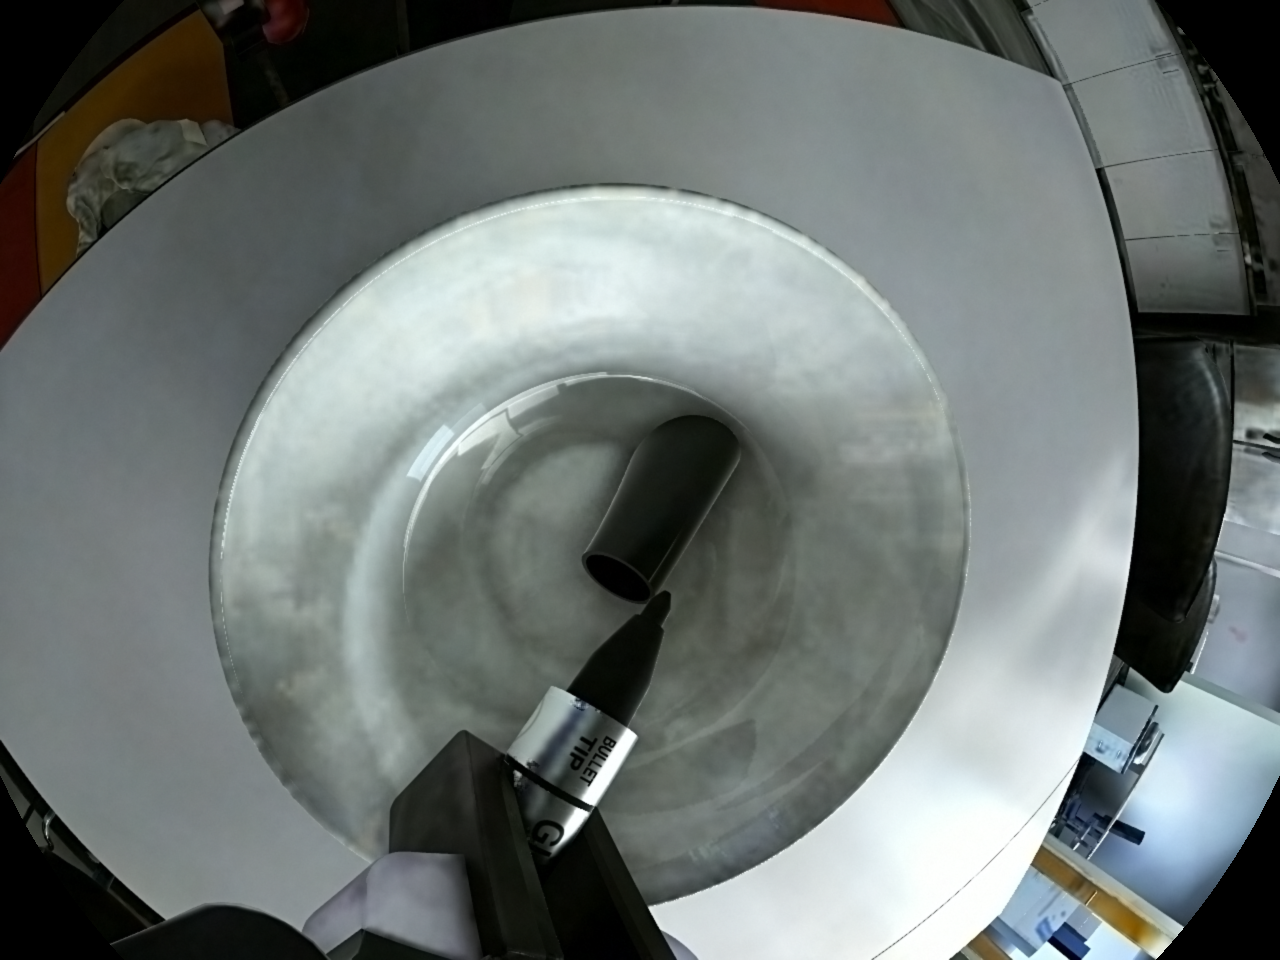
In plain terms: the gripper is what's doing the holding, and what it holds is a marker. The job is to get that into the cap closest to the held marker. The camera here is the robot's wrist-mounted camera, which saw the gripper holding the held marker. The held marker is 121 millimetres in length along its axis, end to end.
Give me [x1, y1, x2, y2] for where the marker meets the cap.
[520, 450, 830, 760]
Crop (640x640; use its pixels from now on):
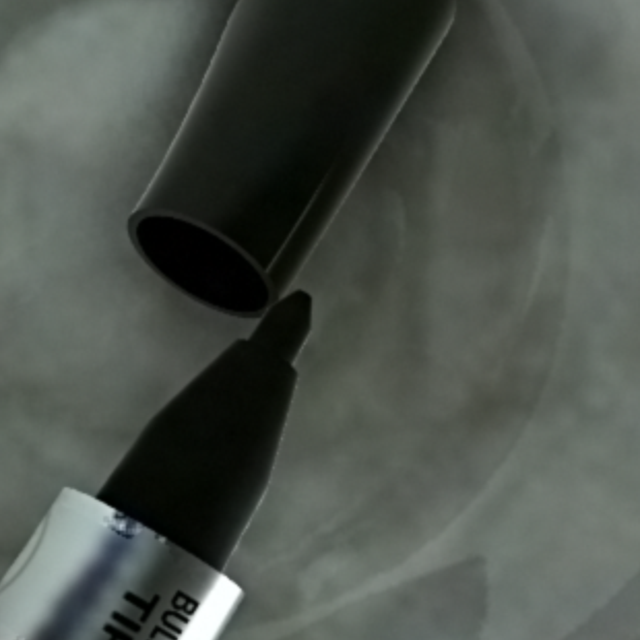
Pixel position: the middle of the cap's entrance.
[201, 265]
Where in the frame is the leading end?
[305, 292]
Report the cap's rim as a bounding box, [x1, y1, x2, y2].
[136, 216, 267, 311]
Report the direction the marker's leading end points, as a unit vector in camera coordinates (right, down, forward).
[0.49, -0.70, 0.53]
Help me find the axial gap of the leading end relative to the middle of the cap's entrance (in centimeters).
0.09
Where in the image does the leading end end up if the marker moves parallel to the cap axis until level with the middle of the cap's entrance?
[310, 284]
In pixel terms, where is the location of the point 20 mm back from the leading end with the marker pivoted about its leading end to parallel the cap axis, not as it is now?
[184, 501]
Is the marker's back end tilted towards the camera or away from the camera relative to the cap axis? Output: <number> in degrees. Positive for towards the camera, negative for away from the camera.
-4
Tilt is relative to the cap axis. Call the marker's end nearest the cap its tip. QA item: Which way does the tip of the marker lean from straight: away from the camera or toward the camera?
The tip leans 4° toward the camera.
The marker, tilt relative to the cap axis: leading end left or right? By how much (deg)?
1 degree right
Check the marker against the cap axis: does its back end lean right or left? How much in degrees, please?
1 degree left
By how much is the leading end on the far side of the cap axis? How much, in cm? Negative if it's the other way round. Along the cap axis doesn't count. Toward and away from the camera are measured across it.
-0.79
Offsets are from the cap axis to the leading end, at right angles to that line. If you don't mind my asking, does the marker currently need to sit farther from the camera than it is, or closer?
farther
